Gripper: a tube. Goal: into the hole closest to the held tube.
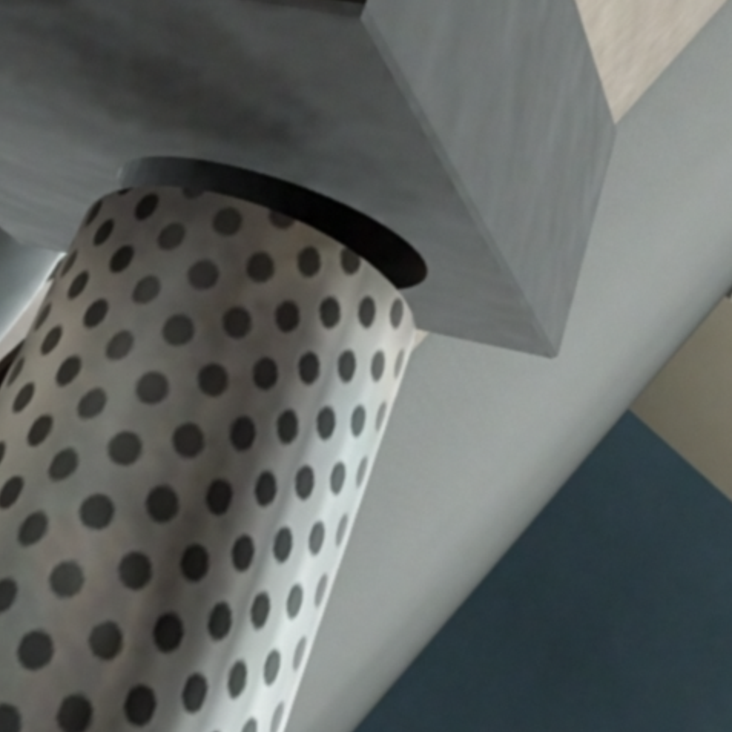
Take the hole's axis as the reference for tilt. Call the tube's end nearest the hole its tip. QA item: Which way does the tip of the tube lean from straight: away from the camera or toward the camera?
The tip leans 10° away from the camera.
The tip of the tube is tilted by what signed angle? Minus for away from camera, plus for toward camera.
-10°
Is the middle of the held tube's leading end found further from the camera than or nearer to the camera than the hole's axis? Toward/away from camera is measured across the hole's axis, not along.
nearer
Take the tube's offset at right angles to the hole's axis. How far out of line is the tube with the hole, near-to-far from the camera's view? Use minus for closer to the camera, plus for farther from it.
-15.2 mm
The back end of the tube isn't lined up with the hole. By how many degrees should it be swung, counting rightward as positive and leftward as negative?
+3°
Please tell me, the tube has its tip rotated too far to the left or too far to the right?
Too far to the right.
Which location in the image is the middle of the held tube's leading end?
(248, 284)
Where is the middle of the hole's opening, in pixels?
(272, 227)
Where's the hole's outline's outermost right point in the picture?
(425, 279)
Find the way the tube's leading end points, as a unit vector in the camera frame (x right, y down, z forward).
[0.27, -0.77, 0.58]
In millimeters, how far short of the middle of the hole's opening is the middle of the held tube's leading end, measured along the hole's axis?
10.3 mm
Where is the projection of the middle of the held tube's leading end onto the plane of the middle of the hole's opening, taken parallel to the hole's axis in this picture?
(283, 185)
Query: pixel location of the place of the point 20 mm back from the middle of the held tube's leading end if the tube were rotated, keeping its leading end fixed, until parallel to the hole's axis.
(174, 494)
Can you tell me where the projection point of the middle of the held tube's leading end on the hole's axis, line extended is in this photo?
(240, 319)
